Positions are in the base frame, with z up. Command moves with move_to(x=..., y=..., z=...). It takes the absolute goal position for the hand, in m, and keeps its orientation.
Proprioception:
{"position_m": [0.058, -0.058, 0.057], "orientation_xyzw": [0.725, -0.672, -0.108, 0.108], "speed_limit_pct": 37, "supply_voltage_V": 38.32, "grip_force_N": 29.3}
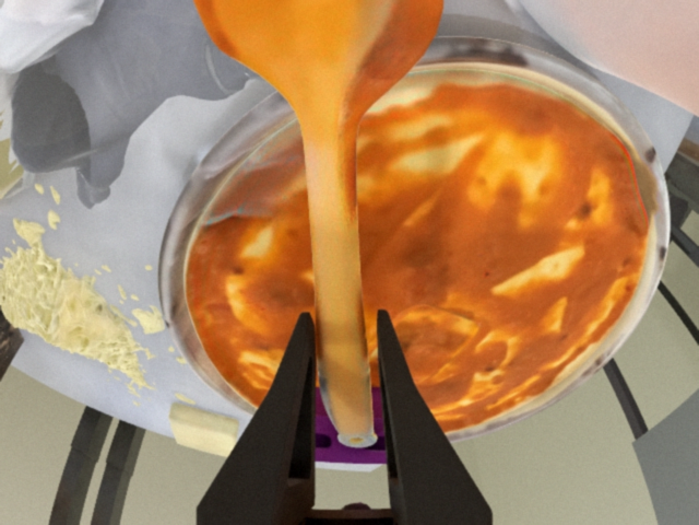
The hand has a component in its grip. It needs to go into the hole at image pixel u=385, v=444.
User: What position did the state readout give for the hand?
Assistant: [0.058, -0.058, 0.057]
